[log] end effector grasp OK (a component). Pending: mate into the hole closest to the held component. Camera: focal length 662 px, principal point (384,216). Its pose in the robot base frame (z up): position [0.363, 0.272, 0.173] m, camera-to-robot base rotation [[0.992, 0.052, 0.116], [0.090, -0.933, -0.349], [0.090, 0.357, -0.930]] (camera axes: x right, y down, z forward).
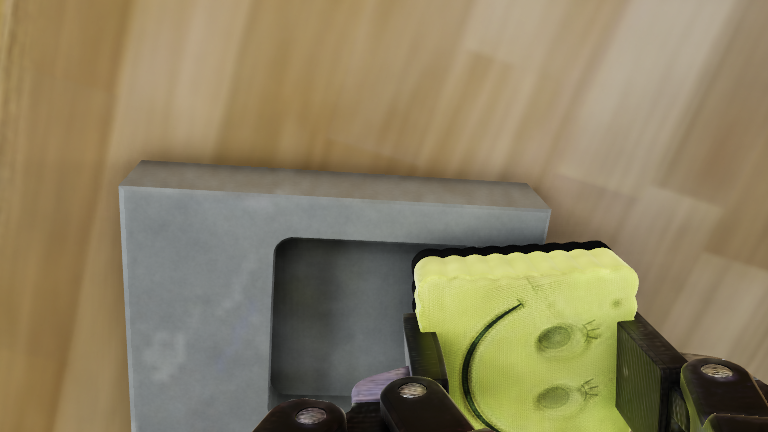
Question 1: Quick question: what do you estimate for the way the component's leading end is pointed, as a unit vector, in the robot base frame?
[0.08, -0.11, -0.99]

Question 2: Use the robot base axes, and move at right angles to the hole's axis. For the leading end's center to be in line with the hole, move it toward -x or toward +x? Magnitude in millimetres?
-x, 35.1 mm

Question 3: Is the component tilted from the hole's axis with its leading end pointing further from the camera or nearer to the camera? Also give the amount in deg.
further, 7°

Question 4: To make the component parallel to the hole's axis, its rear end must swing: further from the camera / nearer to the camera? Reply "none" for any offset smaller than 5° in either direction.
further

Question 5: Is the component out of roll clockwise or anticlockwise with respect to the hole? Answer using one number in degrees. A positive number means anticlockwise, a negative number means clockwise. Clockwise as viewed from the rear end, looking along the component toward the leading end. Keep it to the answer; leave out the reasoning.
7

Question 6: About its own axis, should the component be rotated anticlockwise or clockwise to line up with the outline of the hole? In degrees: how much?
clockwise, 7°

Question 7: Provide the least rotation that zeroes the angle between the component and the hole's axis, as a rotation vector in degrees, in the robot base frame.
[6, 4, 0]

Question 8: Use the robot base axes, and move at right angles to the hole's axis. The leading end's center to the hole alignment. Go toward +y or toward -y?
-y

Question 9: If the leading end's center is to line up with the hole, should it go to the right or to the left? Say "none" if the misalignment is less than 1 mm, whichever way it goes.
left

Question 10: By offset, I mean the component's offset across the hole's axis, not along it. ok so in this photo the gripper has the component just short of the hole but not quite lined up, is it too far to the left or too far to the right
too far to the right

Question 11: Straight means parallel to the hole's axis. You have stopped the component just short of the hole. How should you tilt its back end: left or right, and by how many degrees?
Right, 2°

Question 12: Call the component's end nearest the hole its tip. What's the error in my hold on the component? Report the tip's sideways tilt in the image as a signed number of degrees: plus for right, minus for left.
2°
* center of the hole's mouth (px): (374,337)
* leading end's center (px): (509,337)
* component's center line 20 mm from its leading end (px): (527,374)
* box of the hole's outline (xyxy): [266, 236, 489, 424]
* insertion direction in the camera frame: [-0.09, -0.36, 0.93]
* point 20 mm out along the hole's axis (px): (380,381)
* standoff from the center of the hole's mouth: 4.5 mm
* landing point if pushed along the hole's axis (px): (505,328)
